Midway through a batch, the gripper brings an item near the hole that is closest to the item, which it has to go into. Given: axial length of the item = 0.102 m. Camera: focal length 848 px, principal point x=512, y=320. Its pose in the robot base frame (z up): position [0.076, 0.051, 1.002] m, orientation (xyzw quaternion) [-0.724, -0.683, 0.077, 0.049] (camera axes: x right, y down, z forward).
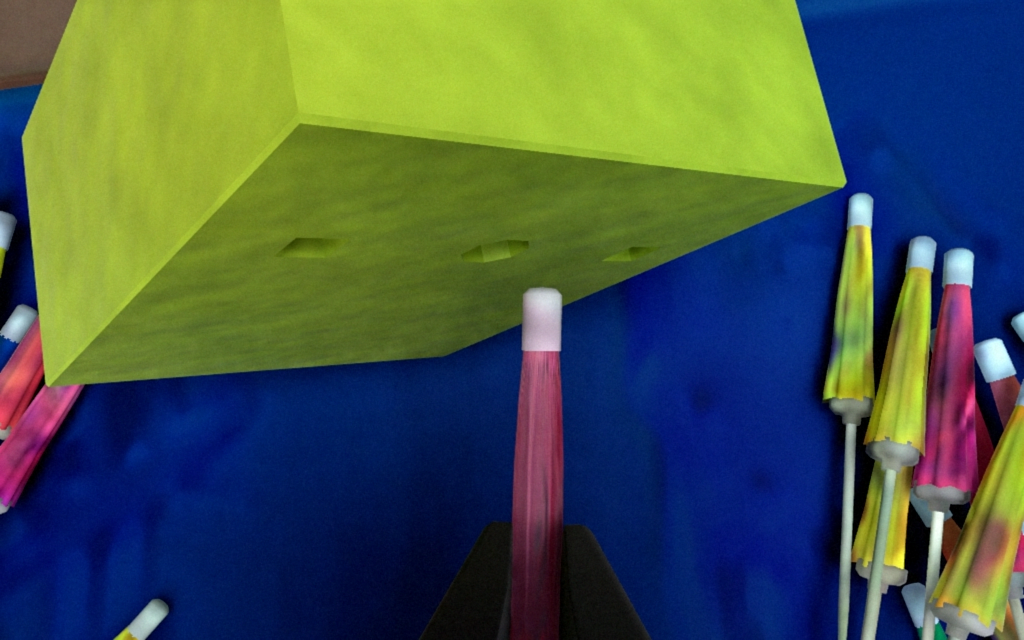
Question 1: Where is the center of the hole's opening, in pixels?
x=495, y=251
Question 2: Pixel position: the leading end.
x=542, y=287
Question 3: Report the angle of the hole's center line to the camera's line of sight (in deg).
75°
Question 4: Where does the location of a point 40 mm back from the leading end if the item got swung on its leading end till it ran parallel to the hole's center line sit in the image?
x=608, y=599
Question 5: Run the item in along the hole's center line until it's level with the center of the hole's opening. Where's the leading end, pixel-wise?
x=532, y=239
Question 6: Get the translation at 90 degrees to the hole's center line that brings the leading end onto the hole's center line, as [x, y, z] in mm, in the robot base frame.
[0.7, -5.1, -2.2]
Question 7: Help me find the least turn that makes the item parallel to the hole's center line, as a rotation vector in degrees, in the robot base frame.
[1, -10, 13]
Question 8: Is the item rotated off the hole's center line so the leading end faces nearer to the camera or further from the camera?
Nearer
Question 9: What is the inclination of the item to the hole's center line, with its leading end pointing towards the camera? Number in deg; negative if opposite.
10
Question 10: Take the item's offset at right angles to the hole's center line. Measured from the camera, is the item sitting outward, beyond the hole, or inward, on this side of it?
Inward
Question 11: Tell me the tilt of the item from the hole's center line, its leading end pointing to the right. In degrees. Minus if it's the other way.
13
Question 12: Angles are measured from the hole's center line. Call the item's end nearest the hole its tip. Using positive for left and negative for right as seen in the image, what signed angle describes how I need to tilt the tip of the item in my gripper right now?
13°
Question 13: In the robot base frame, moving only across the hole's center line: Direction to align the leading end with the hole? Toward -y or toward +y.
-y
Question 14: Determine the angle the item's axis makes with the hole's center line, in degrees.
16°
